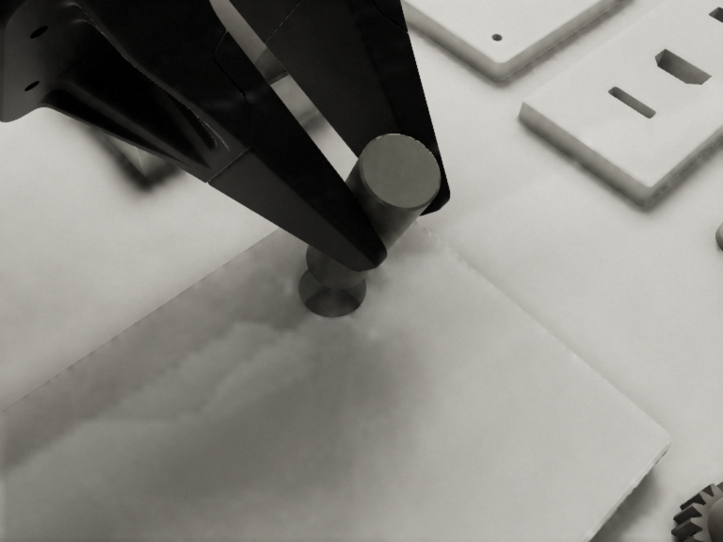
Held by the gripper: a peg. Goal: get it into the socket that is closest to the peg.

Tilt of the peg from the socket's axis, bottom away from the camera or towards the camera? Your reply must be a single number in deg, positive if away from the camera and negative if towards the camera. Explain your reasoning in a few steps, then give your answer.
Bottom at [337, 259]
30 mm back along its center line: [371, 212]
If it were straight, that would be at [338, 179]
The difference has a component of 26.6 px towards the camera
At about 3.59 px/mm, that's 26.6 / 3.59 = 7.4 mm
Its tail end leans asin(7.4 / 30) = 14° that way, so its bottom points away from the camera
Final answer: 14
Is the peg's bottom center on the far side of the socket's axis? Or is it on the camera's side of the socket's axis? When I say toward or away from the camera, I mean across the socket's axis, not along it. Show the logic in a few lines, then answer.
Bottom at [337, 259], socket at [332, 288]
Gap along the axis ≈ 4.3 mm
Pushed straight in, it lands at [337, 269]
Its miss has a component of 18.9 px away from the camera
Scale that way ≈ 3.29 px/mm
Offset = 18.9 / 3.29 = 5.7 mm
Final answer: Far side
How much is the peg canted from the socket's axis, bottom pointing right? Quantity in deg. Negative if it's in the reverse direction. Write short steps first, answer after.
Bottom at [337, 259]
30 mm back along its center line: [371, 212]
If it were straight, that would be at [338, 179]
The difference has a component of 33.0 px right
At about 4.68 px/mm, that's 33.0 / 4.68 = 7.1 mm
Its tail end leans asin(7.1 / 30) = 14° that way, so its bottom points left
Final answer: -14
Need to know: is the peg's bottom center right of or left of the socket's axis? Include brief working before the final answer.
Bottom at [337, 259], socket at [332, 288]
Gap along the axis ≈ 4.3 mm
Pushed straight in, it lands at [337, 269]
Its miss has a component of 4.4 px right
Scale that way ≈ 3.95 px/mm
Offset = 4.4 / 3.95 = 1.1 mm
Final answer: Right
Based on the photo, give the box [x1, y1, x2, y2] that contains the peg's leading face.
[305, 229, 367, 290]
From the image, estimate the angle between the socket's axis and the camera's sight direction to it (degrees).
33°
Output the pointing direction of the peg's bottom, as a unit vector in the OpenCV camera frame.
[-0.27, 0.32, 0.91]
